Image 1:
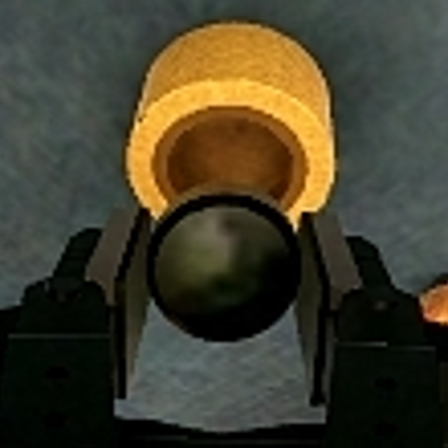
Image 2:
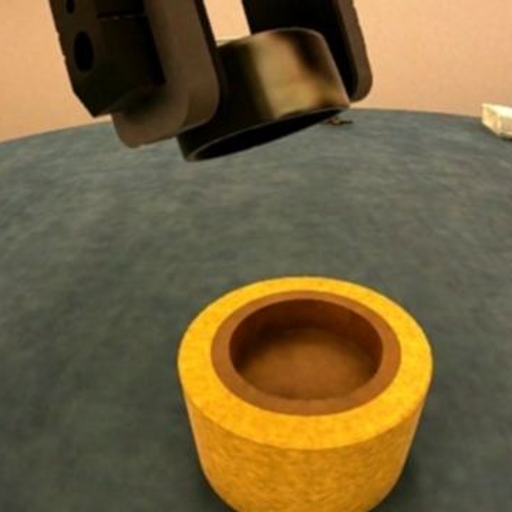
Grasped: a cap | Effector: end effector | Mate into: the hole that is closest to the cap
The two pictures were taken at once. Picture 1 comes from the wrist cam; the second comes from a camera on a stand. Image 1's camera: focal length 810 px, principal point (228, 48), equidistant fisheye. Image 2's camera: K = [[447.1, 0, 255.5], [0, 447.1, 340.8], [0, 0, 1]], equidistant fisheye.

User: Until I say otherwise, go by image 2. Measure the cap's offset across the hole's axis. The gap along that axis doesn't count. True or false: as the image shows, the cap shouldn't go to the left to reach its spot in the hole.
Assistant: True
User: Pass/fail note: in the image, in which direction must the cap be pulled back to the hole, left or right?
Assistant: Right
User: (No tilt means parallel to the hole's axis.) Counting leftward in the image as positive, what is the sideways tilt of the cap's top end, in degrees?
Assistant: 19°
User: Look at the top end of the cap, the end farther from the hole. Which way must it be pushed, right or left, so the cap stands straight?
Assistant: Right
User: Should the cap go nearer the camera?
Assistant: Yes
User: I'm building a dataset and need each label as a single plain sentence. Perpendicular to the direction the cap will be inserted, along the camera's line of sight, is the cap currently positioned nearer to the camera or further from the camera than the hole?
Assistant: It is positioned further from the camera.
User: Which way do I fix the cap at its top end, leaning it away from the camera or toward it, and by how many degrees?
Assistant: Toward the camera, 19°
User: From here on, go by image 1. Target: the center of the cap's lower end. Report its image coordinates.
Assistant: (223, 251)
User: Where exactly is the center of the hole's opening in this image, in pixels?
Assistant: (230, 170)
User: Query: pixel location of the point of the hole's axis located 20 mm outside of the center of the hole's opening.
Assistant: (225, 221)
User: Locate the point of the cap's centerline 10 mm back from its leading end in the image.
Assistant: (222, 264)
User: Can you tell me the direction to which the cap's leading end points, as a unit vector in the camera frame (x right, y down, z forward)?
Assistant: [0.02, -0.01, 1.00]
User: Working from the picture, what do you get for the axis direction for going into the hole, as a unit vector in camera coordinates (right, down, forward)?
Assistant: [0.06, -0.46, 0.88]
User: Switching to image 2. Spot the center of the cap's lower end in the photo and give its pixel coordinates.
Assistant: (268, 137)
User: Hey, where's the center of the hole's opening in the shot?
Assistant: (305, 343)
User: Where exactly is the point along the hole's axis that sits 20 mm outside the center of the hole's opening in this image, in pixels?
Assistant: (307, 256)
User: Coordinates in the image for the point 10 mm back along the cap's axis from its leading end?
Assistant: (248, 85)
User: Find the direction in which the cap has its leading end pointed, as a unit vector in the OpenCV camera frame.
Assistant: [0.35, 0.89, 0.30]
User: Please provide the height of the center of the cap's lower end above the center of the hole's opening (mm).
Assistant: 40.3
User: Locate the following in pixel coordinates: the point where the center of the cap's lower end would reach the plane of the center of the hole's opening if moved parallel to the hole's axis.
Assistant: (275, 323)
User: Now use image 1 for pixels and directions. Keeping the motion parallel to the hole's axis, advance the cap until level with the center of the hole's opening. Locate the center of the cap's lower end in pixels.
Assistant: (233, 140)
